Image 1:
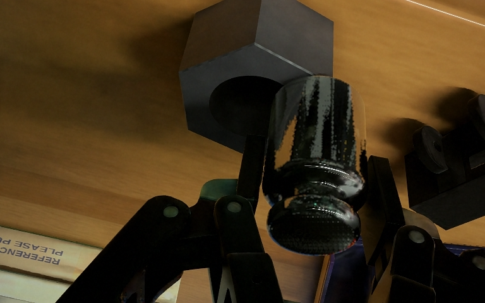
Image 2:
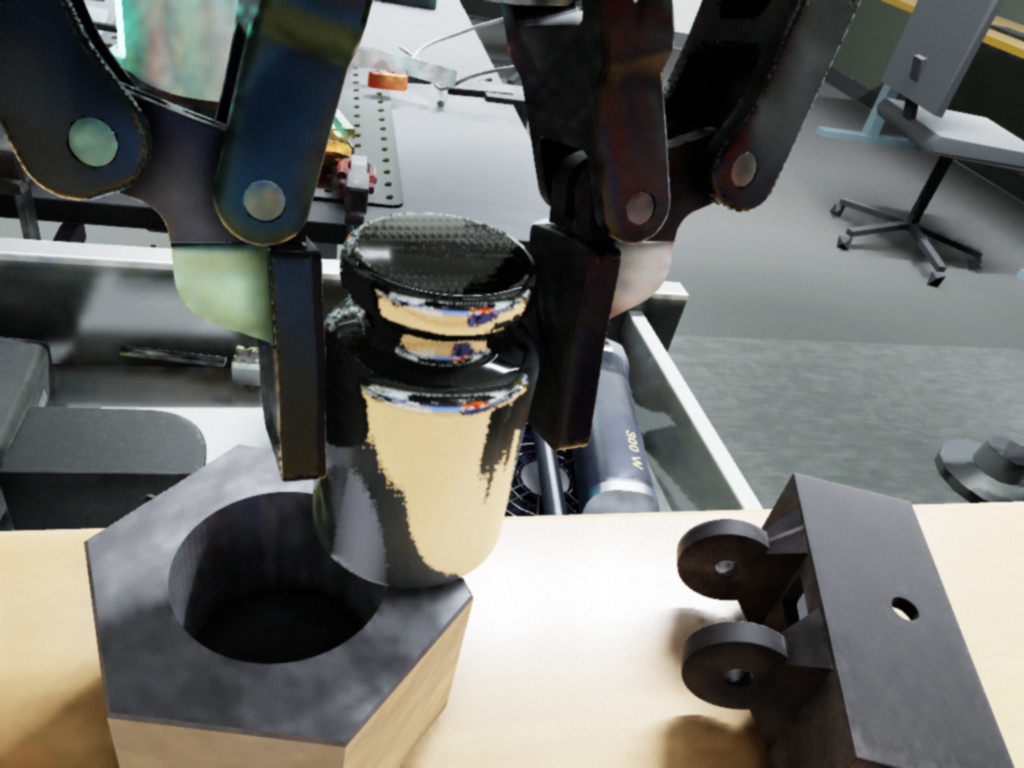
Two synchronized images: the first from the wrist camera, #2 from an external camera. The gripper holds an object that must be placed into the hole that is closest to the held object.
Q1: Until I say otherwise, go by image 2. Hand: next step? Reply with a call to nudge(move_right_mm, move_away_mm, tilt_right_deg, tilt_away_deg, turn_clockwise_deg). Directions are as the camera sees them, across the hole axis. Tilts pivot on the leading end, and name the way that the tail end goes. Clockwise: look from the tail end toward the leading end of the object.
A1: nudge(-22.7, -13.8, 1, -1, 0)

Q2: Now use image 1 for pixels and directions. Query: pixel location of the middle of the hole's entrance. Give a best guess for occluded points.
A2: (254, 109)

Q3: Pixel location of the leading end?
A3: (317, 108)

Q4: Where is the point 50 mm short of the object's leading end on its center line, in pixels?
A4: (313, 211)

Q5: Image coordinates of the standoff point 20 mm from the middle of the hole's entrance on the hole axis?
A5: (248, 146)

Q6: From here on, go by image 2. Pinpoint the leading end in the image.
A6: (408, 515)

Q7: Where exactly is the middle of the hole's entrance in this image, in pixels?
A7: (283, 568)

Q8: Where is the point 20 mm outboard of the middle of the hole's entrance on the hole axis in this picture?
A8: (284, 492)

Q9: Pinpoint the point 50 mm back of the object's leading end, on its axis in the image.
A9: (437, 303)

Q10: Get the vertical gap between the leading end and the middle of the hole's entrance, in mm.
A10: 1 mm

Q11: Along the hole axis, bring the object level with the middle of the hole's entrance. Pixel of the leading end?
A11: (408, 517)

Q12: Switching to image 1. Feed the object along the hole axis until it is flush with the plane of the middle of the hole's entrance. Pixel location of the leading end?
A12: (317, 107)
